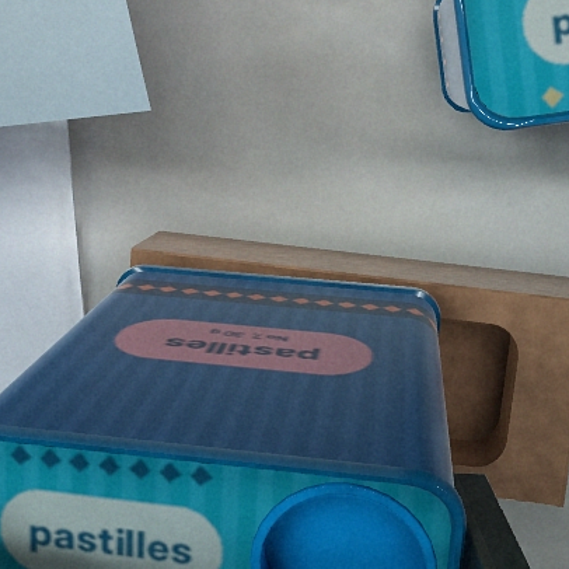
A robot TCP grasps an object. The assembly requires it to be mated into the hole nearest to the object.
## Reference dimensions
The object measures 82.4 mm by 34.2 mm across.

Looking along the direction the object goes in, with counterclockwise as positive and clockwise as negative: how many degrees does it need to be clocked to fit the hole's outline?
-2°
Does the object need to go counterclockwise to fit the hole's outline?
No
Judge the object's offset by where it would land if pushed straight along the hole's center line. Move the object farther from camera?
Yes
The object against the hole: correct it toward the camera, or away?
away
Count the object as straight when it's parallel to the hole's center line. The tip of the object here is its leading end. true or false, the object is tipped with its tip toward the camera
true
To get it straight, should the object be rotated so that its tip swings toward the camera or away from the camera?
Away from the camera
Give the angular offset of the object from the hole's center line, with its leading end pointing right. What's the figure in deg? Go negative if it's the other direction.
-1
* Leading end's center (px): [274, 339]
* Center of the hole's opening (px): [343, 378]
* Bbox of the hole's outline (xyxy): [176, 287, 522, 471]
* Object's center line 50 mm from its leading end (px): [238, 427]
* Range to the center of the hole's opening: 23.0 cm
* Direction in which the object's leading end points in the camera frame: [0.11, -0.21, 0.97]
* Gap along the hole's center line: 4.5 mm
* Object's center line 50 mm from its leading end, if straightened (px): [237, 412]
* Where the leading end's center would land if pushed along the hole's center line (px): [277, 334]
